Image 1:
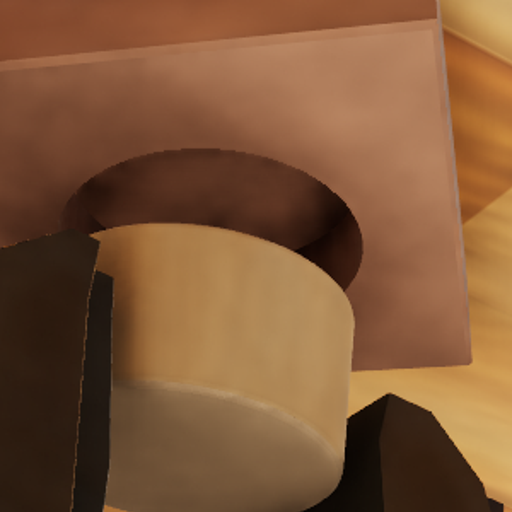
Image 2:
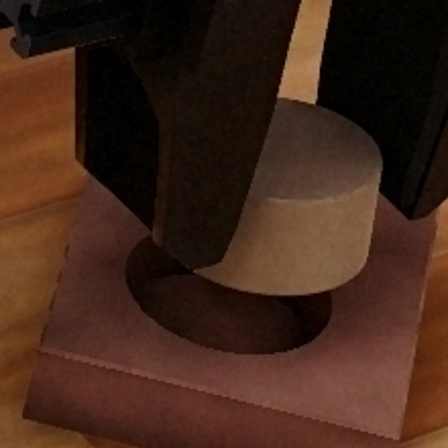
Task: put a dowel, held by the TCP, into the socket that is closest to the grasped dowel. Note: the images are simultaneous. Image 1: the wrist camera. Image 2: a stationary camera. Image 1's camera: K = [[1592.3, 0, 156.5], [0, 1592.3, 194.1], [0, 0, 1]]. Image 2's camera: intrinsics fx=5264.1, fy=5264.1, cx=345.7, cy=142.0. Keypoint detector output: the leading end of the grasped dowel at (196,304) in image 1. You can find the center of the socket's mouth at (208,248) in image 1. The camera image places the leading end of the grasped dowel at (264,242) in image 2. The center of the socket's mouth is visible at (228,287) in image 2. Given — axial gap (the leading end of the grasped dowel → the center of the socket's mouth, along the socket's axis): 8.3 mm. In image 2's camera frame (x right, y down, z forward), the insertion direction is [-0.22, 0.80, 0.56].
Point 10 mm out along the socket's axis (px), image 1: (203,340)
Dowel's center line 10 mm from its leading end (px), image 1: (181,410)
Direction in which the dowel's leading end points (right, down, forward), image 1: [0.13, -0.83, 0.54]
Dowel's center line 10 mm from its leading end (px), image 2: (274,176)
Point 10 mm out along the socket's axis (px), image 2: (244,227)
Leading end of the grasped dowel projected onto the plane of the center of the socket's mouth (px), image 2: (251,292)
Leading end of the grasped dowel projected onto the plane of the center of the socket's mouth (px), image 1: (201,228)
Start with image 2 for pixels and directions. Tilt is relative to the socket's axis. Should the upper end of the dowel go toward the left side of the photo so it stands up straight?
No
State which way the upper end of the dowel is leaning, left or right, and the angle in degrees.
Left, 5 degrees
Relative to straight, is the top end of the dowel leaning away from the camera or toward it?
It leans 5 degrees away from the camera.
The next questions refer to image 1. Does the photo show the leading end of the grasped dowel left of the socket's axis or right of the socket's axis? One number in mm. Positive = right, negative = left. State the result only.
-0.8
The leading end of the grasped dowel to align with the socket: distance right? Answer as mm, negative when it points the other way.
0.8
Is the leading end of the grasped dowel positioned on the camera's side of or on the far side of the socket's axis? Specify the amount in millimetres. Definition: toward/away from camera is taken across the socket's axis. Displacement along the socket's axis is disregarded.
Camera's side, 2.9 mm
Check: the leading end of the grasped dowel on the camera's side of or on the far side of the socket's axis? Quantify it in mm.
Camera's side, 2.9 mm
